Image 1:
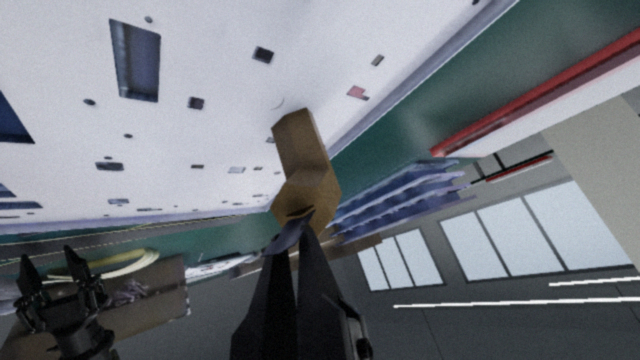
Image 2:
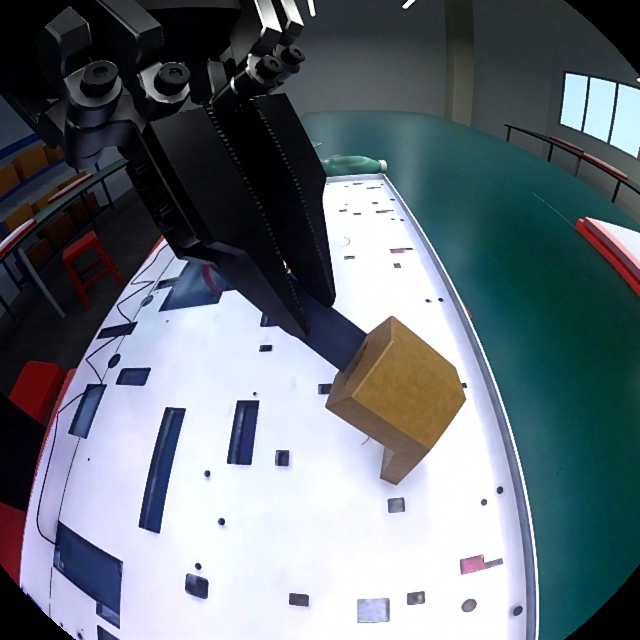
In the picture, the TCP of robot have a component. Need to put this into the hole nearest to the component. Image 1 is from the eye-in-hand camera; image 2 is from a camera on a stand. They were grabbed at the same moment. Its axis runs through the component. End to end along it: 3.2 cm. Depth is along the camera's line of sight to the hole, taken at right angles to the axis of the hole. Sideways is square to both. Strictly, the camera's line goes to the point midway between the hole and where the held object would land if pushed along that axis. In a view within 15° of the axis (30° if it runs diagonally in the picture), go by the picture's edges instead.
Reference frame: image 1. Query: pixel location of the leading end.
(302, 216)
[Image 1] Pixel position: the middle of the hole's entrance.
(300, 212)
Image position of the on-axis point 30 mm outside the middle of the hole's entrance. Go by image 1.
(275, 251)
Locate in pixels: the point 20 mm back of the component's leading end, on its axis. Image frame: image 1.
(288, 236)
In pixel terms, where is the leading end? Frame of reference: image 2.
(357, 352)
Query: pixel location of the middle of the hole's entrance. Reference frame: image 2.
(358, 361)
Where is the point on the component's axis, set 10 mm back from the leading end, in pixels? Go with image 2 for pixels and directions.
(329, 330)
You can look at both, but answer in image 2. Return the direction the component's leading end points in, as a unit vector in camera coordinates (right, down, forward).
[0.79, 0.61, -0.06]
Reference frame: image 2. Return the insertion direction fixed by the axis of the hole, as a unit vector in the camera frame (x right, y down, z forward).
[0.80, 0.60, 0.05]
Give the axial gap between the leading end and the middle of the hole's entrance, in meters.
0.0021 m
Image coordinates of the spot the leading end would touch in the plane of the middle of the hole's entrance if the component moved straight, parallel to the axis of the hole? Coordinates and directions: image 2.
(362, 356)
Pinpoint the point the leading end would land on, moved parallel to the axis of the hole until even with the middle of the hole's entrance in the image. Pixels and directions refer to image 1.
(303, 213)
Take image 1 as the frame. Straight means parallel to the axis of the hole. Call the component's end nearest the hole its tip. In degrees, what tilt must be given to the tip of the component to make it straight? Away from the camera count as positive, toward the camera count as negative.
-6°
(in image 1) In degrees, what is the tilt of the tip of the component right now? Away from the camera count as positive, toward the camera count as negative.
+6°
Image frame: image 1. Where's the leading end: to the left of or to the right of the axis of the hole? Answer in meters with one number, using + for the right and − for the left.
0.0018
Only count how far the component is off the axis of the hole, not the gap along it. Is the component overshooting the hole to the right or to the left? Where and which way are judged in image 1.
right
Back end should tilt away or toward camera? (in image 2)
toward
